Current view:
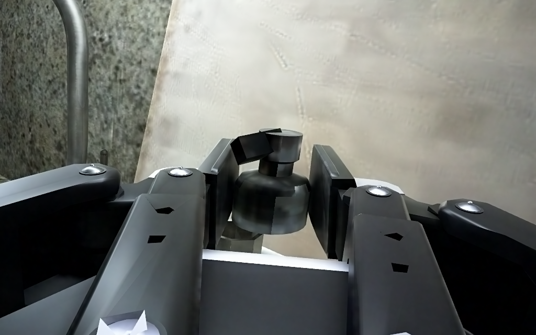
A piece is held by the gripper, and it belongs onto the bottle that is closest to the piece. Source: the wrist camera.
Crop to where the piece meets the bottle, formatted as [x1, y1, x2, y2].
[160, 110, 340, 290]
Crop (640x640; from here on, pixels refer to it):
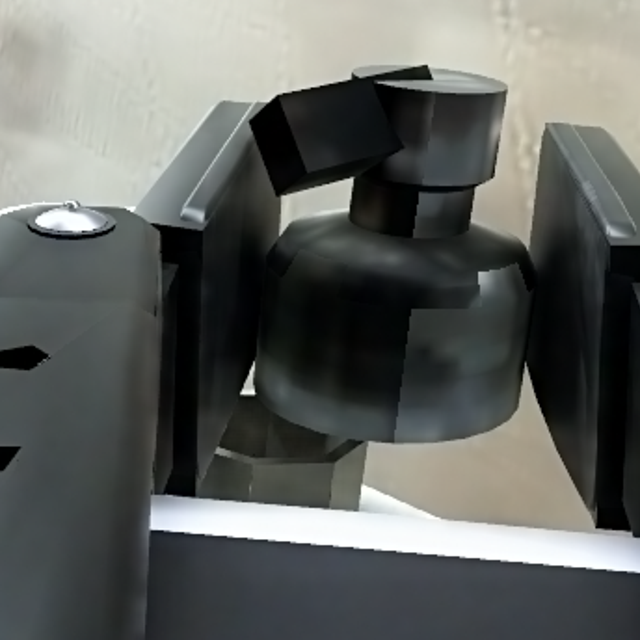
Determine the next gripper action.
Tilt the piece's back end 2 deg away from the viewer, pivoting on its leading end. Move the piece 11 mm to the left. Then slide it straight on.
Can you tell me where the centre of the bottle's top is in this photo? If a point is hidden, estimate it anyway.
(264, 424)
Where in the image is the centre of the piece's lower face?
(386, 393)
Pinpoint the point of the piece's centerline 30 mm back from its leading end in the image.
(429, 81)
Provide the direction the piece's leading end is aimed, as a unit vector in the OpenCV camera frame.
[-0.13, 0.96, 0.24]
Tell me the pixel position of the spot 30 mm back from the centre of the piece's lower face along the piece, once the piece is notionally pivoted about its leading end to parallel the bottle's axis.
(431, 80)
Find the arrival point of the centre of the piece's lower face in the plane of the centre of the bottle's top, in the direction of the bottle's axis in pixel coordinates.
(380, 438)
